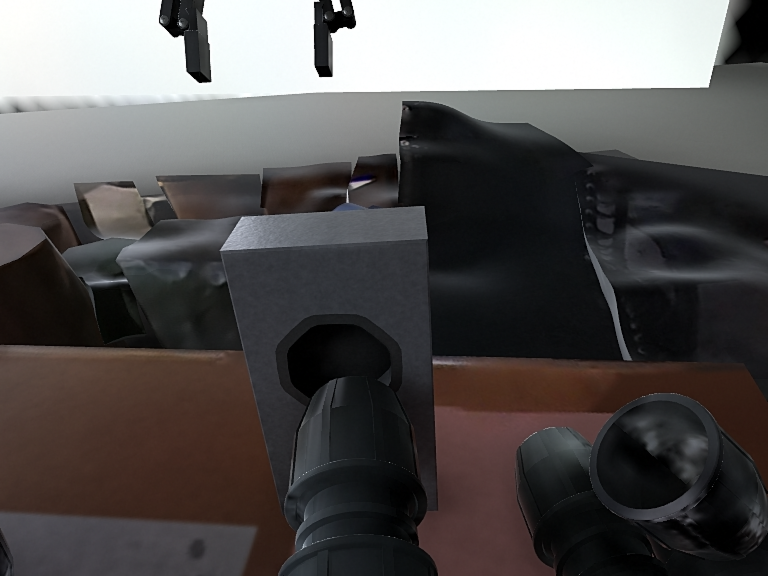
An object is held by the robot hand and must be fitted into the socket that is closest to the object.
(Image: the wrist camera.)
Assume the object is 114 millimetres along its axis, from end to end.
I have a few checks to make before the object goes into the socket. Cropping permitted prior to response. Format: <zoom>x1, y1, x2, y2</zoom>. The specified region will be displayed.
<zoom>100, 206, 470, 576</zoom>
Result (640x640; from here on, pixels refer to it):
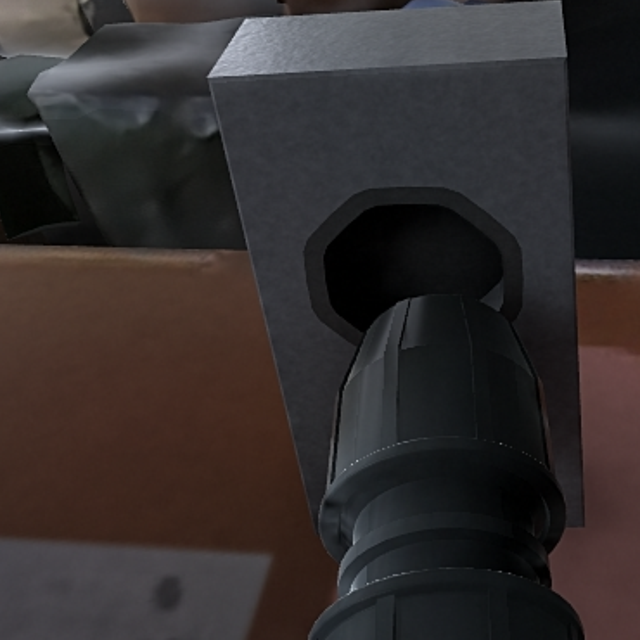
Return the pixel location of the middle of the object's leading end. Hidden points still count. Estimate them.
(440, 345)
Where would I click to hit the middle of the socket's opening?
(414, 279)
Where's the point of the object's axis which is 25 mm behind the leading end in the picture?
(442, 435)
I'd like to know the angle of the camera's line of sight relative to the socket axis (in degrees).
37°
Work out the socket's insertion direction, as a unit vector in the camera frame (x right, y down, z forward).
[0.02, -0.48, 0.87]
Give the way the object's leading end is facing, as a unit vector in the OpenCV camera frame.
[-0.06, -0.58, 0.82]
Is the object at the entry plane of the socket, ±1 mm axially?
no
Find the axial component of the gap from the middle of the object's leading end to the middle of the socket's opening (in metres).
0.0095 m
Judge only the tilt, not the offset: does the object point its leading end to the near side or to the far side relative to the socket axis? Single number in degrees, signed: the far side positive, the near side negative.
-6
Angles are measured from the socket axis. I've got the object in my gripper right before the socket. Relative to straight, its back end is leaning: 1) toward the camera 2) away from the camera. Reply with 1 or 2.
2
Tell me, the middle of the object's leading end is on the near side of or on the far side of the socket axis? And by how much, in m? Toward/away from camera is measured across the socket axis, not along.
far side, 0.0103 m
